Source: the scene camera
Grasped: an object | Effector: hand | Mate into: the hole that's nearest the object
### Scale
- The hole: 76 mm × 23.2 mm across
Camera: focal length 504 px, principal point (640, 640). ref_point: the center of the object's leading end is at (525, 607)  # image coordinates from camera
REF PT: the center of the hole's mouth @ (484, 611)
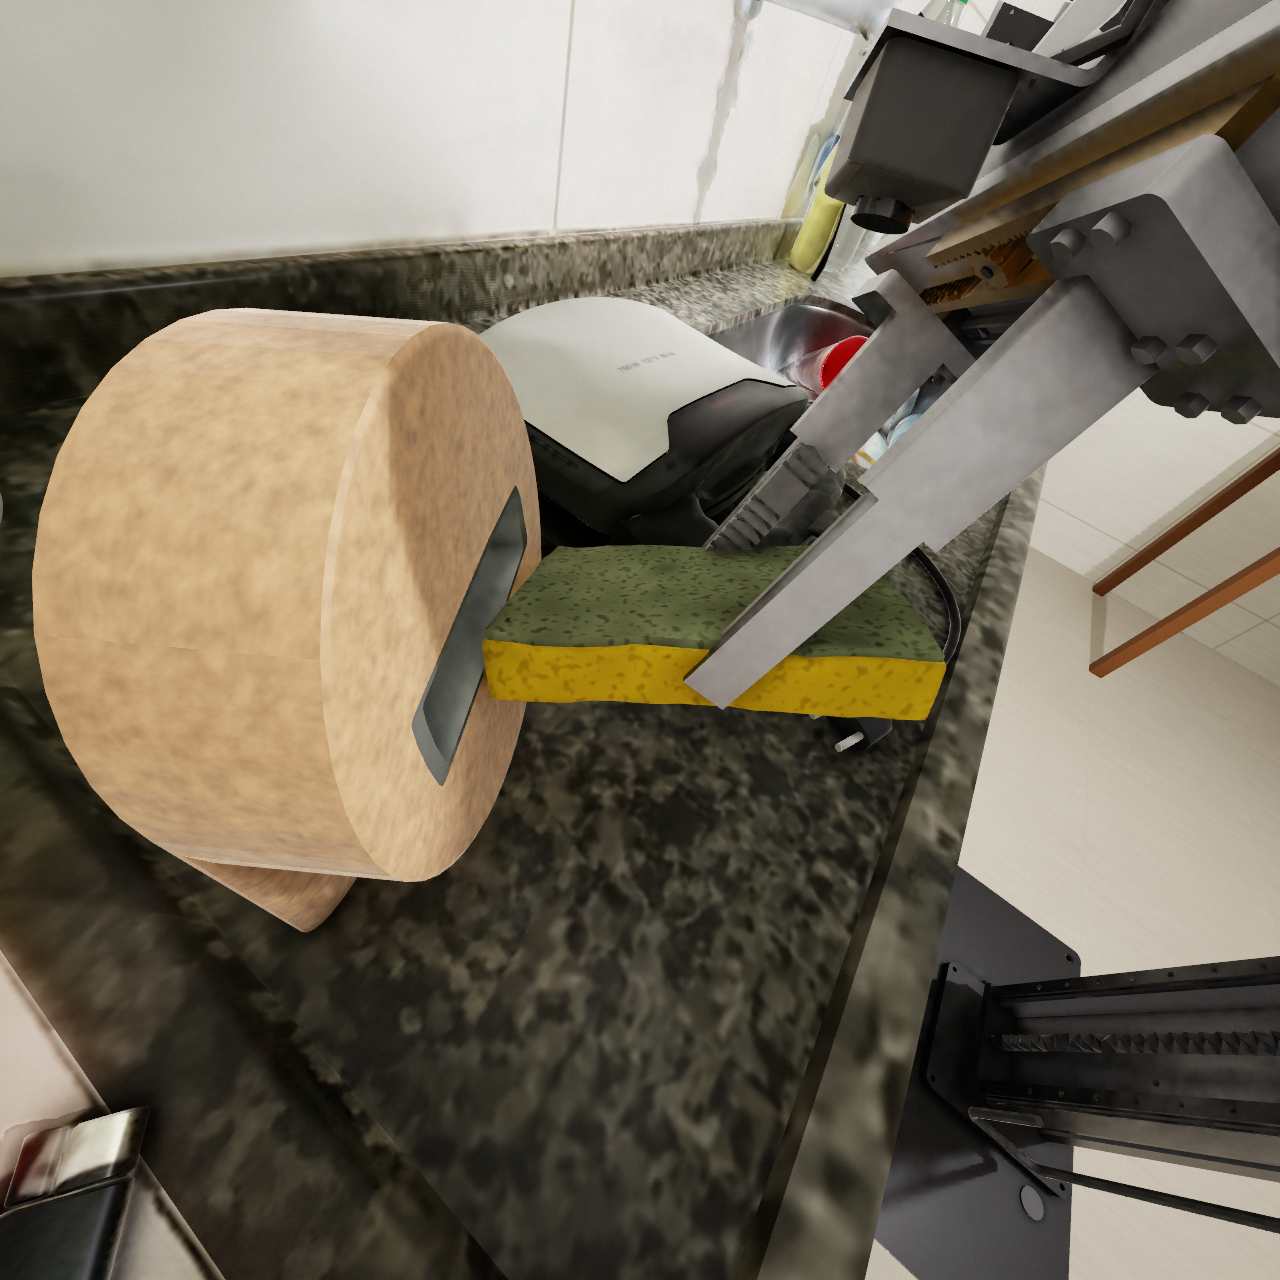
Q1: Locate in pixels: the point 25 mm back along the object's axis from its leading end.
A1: (605, 610)
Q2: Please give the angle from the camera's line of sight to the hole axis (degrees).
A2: 71°
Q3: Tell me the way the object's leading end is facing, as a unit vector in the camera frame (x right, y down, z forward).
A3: [-1.00, -0.04, 0.08]
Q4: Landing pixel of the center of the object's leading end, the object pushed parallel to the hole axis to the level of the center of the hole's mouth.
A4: (512, 606)
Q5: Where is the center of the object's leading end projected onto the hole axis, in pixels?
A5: (499, 612)
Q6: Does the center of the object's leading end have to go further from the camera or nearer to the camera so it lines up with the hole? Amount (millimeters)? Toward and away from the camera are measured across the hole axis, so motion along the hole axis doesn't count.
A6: Nearer, 25.5 mm
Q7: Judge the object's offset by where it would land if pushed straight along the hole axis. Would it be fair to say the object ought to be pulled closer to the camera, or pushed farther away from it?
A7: pulled
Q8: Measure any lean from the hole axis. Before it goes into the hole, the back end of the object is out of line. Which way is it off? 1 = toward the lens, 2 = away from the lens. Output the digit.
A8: 1
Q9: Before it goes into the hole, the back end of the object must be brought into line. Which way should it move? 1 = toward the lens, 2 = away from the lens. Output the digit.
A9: 2
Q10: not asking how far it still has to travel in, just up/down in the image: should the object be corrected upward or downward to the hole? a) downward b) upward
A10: a
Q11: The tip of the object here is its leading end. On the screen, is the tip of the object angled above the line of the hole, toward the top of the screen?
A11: No
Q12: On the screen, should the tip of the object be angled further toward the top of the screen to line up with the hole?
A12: Yes
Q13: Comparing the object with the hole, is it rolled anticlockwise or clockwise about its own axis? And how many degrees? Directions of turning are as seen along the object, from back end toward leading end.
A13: Clockwise, 21°
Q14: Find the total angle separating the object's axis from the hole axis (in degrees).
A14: 4°
